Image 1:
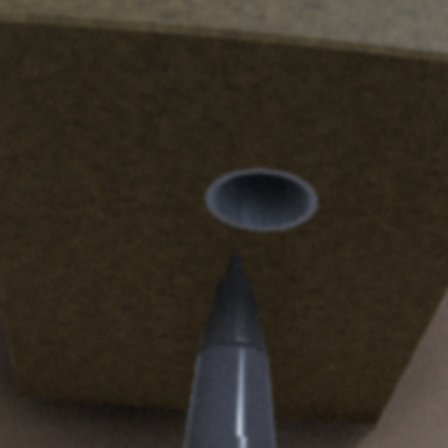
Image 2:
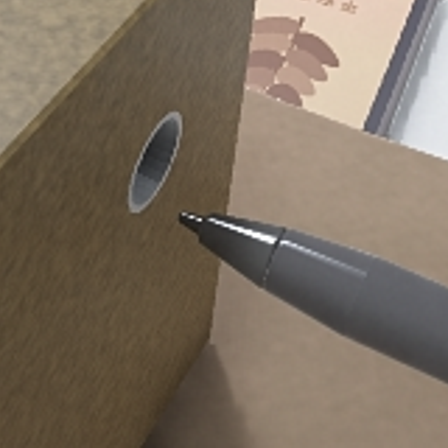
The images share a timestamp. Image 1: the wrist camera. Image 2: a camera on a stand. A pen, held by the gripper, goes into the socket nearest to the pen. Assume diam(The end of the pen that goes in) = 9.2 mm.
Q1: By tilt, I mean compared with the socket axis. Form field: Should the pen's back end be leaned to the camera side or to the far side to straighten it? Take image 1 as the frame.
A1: The back end should be leaned 3° to the camera side.
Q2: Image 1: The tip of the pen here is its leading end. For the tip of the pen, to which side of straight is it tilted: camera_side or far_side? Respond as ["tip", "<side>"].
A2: ["tip", "camera_side"]
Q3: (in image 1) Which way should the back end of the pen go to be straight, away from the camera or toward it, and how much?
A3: Toward the camera, 3 degrees.
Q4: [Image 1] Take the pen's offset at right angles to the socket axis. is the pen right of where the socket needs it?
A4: no
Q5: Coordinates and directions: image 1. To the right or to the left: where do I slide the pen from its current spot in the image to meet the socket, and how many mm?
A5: To the right, 2 mm
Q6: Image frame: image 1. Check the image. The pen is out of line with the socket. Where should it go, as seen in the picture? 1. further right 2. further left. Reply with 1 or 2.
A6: 1
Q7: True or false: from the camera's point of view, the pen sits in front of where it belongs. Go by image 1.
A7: False
